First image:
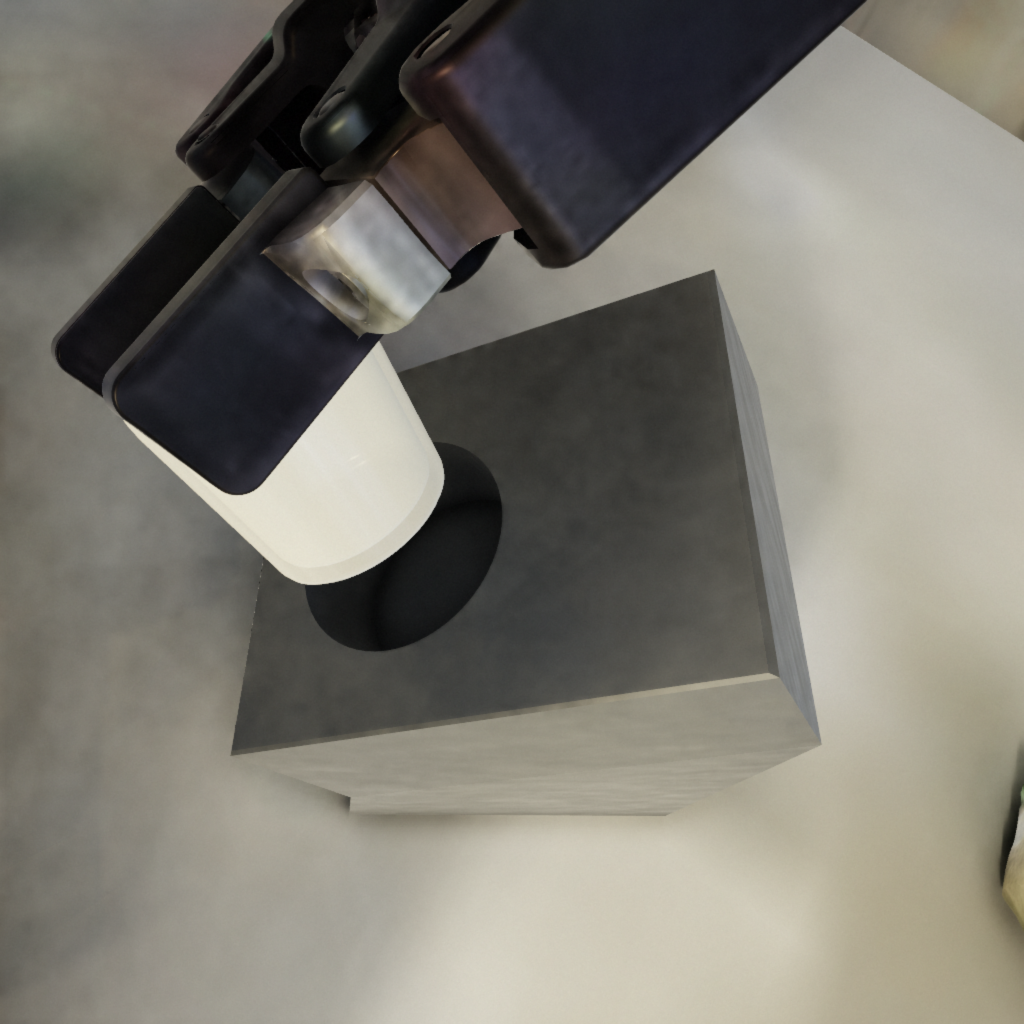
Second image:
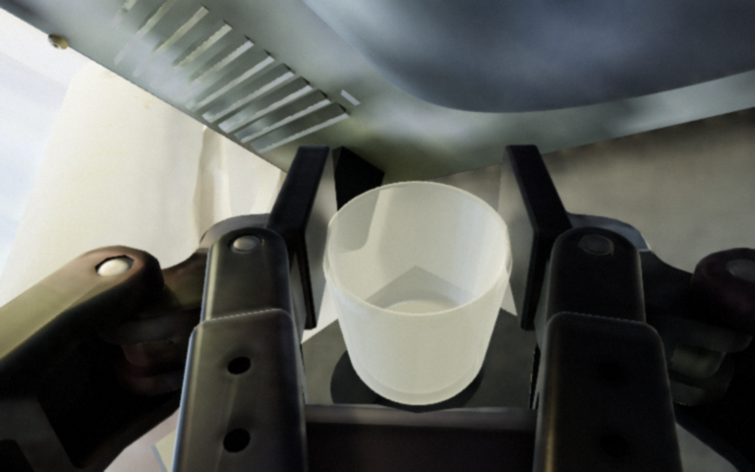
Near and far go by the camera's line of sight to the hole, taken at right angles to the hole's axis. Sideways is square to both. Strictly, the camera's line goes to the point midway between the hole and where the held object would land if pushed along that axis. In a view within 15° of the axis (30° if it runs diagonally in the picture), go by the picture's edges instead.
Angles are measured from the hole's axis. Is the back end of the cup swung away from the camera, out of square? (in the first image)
Yes
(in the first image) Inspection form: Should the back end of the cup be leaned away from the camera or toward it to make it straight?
The back end should be leaned 15° toward the camera.
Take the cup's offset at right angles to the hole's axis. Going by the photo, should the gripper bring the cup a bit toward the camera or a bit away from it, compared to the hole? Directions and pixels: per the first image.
A bit toward the camera, 4.1 mm.
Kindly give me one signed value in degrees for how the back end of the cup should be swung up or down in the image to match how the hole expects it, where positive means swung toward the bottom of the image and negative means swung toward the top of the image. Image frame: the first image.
+13°
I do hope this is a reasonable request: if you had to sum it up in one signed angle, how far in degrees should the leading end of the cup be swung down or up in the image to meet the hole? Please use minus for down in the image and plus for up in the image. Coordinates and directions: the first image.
+13°
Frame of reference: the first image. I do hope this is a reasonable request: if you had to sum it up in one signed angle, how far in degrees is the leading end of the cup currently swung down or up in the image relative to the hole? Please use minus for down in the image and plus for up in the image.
-13°
